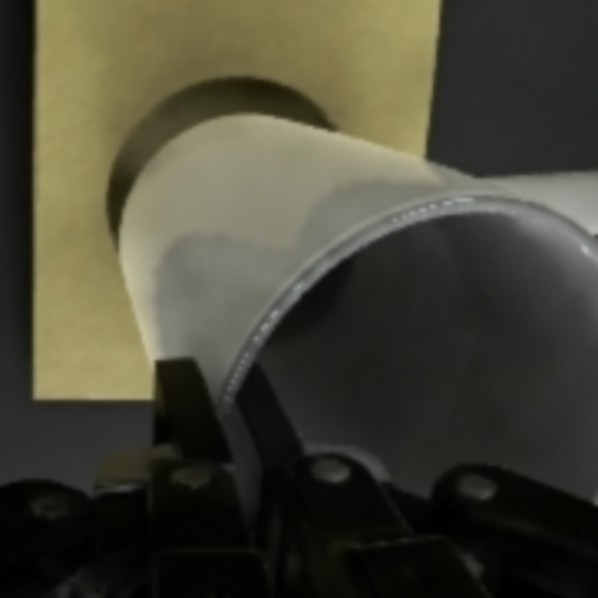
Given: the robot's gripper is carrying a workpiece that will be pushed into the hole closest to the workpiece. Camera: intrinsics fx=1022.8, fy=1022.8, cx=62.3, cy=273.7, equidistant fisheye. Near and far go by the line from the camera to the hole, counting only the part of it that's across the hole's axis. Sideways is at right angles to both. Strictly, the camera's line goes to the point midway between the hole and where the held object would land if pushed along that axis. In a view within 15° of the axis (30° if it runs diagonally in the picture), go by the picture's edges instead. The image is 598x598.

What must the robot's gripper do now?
Swing the workpiece's tail end 6.7° left, pivoting on its leading end. Move the workpiece 2.9 mm right and 5.5 mm towards the camera. Then push it straight in.
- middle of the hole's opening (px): (234, 202)
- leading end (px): (240, 235)
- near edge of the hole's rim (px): (175, 92)
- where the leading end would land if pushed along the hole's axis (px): (234, 223)
